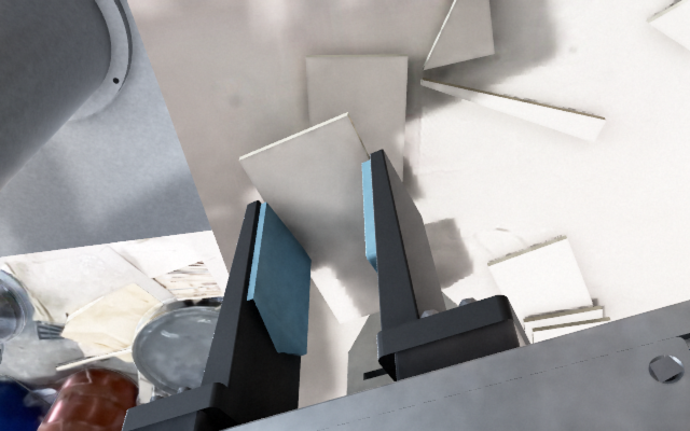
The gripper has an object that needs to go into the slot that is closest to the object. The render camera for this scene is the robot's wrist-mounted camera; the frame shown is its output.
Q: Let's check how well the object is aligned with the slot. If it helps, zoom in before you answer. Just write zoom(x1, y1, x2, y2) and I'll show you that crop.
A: zoom(170, 41, 560, 431)
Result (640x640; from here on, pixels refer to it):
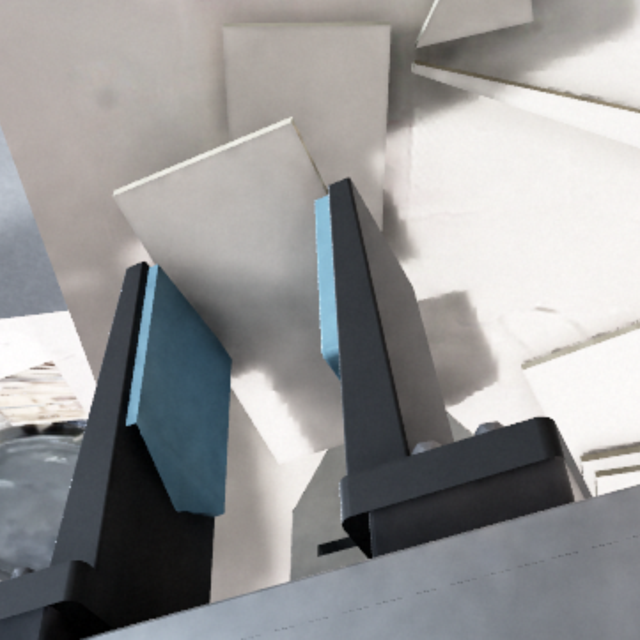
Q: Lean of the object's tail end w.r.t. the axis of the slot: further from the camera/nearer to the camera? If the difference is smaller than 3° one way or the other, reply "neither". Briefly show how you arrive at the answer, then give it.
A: If it were straight, the object would be seen about 50° from end-on
It's seen about 52° from end-on
Its tail end leans 52 - 50 = 2° further from the camera, so its leading end points nearer to the camera
So: neither
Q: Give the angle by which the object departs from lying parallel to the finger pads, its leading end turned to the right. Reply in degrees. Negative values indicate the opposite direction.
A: -2
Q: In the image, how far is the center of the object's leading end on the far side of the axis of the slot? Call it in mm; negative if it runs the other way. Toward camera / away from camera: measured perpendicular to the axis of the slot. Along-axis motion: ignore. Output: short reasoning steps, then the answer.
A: Leading end at (355, 436), slot at (393, 530)
Gap along the axis ≈ 25.3 mm
Pushed straight in, it lands at (397, 512)
Its miss has a component of 14.0 px further from the camera
Scale that way ≈ 3.25 px/mm
Offset = 14.0 / 3.25 = 4.3 mm
So: 4.3
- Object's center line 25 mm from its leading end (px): (307, 350)
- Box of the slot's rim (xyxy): [317, 502, 474, 556]
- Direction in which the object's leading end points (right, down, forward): [0.42, 0.77, 0.48]
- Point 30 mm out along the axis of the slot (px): (342, 439)
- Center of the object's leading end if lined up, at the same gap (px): (351, 454)
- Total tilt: 2°
